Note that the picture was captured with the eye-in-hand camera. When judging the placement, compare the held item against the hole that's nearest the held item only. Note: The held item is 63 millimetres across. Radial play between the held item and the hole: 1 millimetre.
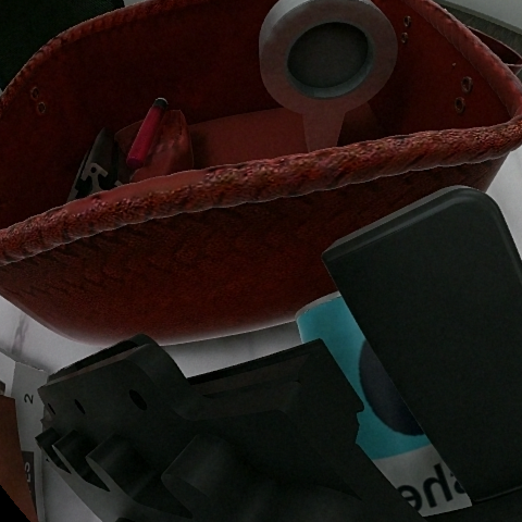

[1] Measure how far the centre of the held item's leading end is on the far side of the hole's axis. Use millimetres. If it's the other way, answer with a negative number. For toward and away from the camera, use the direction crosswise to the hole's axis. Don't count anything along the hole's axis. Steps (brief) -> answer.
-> Leading end at (361, 301), hole at (331, 61)
Gap along the axis ≈ 167.5 mm
Pushed straight in, it lands at (302, 91)
Its miss has a component of 18.2 px away from the camera
Scale that way ≈ 1.09 px/mm
Offset = 18.2 / 1.09 = 16.7 mm
Final answer: 16.7

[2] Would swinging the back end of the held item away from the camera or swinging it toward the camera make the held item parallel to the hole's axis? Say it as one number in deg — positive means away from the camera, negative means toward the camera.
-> -5
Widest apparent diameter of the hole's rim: 88 px
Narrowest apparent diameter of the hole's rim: 73 px
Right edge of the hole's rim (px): (372, 49)
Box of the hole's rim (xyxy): [287, 22, 373, 97]
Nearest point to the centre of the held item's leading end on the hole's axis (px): (418, 268)
